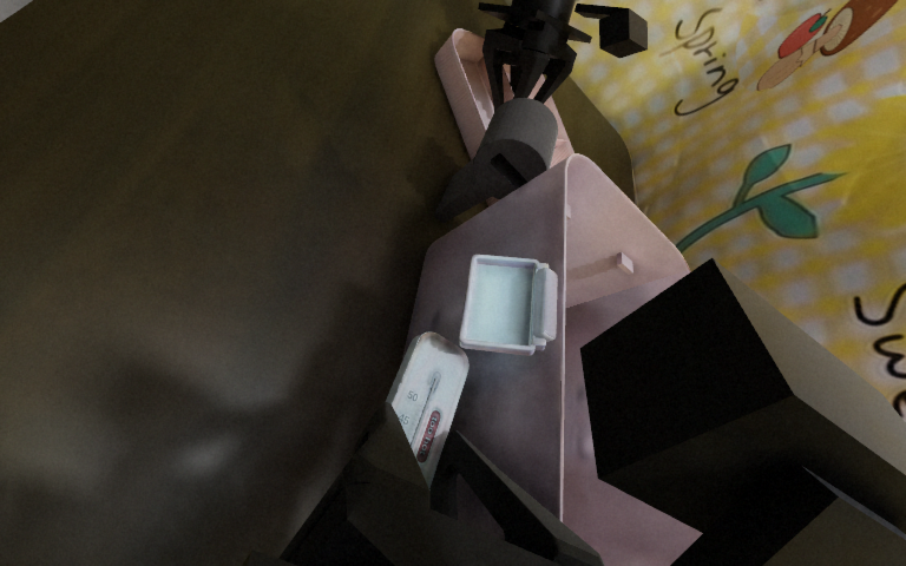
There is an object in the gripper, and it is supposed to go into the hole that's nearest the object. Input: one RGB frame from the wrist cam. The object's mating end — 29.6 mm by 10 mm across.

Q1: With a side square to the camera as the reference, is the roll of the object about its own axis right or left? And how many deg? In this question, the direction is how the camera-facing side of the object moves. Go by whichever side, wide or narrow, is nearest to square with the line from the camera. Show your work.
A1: Across its leading end, its midline runs from [426, 330] to [462, 353]
Square to the camera, that would run from [422, 334] to [466, 350]
So it's rolled about 26° right
Answer: 26° right
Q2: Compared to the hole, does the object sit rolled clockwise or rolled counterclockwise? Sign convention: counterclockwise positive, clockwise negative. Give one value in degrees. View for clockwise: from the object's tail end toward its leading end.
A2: 5
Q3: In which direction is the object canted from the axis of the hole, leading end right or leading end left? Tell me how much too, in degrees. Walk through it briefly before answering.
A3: Leading end at [444, 342]
30 mm back along its center line: [422, 402]
If it were straight, that would be at [423, 401]
The difference has a component of 1.4 px left
At about 2.34 px/mm, that's 1.4 / 2.34 = 0.6 mm
Its tail end leans asin(0.6 / 30) = 1° that way, so its leading end points right
Answer: 1° right
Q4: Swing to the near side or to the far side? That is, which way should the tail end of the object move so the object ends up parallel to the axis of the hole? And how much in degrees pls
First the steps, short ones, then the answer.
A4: If it were straight, the object would be seen about 62° from end-on
It's seen about 65° from end-on
Its tail end leans 65 - 62 = 3° to the far side, so its leading end points to the near side
Answer: 3° to the near side
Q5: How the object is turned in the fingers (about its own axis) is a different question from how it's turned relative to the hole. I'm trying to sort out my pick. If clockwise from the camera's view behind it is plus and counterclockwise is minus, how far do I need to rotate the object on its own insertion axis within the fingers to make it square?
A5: -6°
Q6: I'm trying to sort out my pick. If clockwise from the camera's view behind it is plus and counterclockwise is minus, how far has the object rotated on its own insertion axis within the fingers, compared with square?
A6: 6°
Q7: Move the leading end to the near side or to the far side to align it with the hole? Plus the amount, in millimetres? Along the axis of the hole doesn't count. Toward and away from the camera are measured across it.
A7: 5.0 mm to the far side
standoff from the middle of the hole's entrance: 141.6 mm
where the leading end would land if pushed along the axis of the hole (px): [506, 165]
